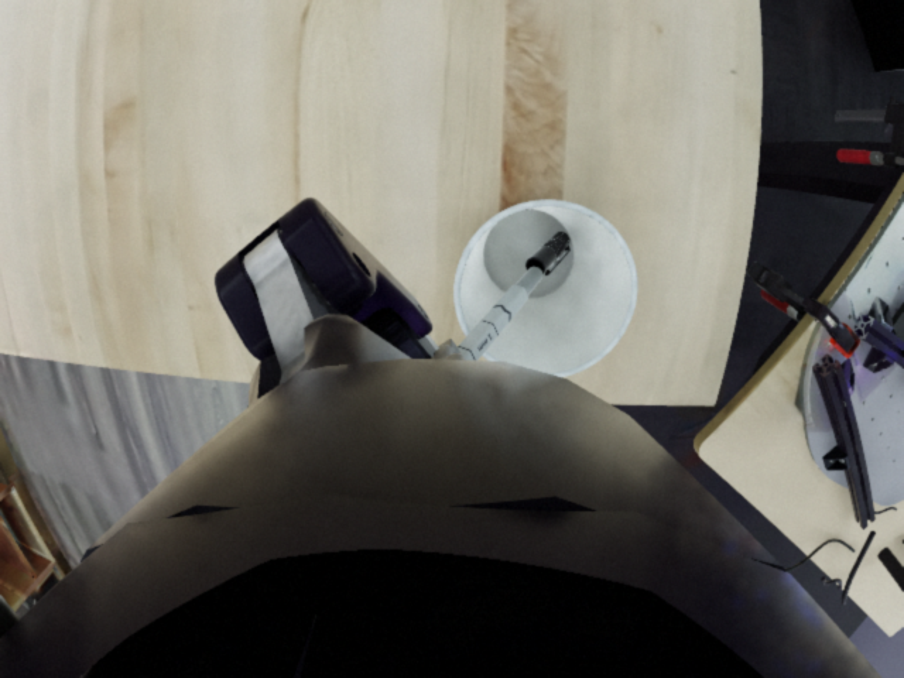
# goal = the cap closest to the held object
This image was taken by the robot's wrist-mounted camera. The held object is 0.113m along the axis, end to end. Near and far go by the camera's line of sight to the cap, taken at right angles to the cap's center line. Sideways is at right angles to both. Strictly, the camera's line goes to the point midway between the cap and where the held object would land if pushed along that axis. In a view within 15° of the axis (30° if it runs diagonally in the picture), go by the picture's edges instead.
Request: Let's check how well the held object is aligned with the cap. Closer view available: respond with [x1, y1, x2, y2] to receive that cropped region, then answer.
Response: [490, 210, 640, 360]
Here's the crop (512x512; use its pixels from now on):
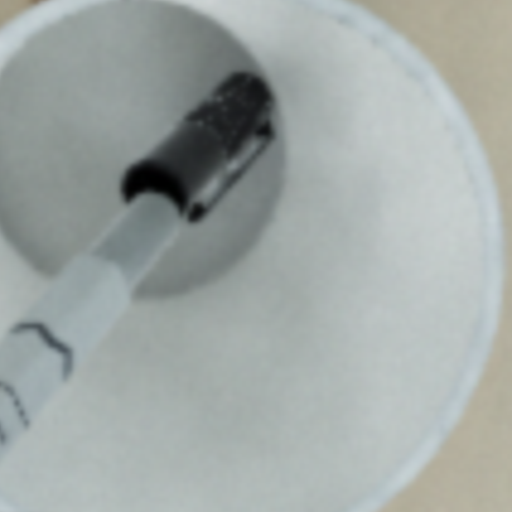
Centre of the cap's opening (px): (153, 194)
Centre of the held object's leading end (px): (154, 217)
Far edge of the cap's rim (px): (136, 212)
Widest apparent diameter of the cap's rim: 61 px
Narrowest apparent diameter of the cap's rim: 50 px
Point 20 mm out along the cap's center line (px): (103, 245)
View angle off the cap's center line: 34°
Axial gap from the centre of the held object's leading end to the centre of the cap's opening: 9.6 mm
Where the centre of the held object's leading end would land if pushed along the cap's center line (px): (177, 194)
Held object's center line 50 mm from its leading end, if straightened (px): (11, 368)
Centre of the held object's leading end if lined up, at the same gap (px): (130, 218)

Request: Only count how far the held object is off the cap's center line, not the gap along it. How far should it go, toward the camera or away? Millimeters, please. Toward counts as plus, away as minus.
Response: -3.5 mm

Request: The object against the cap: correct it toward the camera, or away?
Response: away

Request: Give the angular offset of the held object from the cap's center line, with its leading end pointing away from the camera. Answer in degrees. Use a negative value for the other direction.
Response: +4

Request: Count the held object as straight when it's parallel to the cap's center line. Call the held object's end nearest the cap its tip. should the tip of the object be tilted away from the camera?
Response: no
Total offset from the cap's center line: 4.5 mm
